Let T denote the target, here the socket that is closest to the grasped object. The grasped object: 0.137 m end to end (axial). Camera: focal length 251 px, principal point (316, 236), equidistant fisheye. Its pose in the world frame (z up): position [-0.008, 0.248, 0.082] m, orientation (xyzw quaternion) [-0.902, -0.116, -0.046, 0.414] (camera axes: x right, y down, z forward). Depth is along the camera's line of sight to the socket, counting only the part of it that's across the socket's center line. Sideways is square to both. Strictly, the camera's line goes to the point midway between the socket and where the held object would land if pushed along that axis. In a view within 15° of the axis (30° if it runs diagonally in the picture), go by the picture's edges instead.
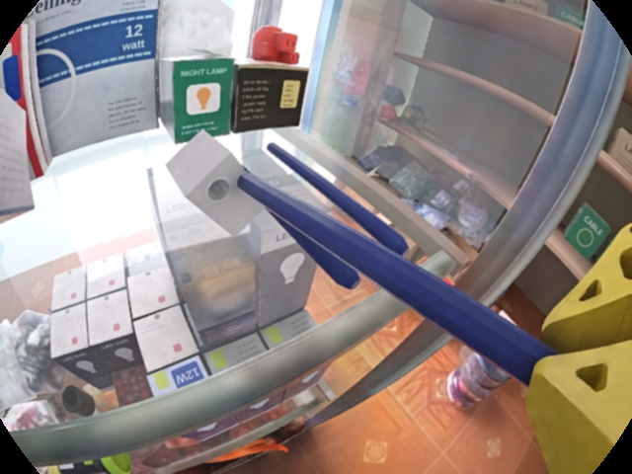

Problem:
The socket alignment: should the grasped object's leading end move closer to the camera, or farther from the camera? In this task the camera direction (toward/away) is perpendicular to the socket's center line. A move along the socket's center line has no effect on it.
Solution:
closer
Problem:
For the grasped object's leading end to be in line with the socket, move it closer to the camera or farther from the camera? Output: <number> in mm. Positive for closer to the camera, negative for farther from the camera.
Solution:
+5.3
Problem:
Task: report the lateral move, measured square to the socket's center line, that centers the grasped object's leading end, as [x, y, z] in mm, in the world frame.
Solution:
[-6.7, -8.7, -1.6]
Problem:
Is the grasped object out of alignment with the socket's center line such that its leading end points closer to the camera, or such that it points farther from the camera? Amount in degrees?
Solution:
farther, 7°
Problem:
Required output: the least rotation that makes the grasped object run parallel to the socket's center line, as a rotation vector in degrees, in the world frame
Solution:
[5, 7, -1]
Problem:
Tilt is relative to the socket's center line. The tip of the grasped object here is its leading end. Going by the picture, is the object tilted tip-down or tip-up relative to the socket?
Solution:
tip-down
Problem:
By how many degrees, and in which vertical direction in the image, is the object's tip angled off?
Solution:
6° down
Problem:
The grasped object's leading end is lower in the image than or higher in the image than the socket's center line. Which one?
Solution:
higher
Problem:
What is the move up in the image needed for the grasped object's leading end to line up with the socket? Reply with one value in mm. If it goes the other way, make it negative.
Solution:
-9.8
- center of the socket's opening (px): (218, 190)
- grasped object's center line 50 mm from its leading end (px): (338, 239)
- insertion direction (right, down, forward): [-0.66, -0.58, 0.47]
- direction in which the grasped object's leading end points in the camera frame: [-0.69, -0.46, 0.56]
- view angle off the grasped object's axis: 36°
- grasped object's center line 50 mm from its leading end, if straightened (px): (332, 260)
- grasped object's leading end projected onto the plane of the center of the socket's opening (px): (243, 179)
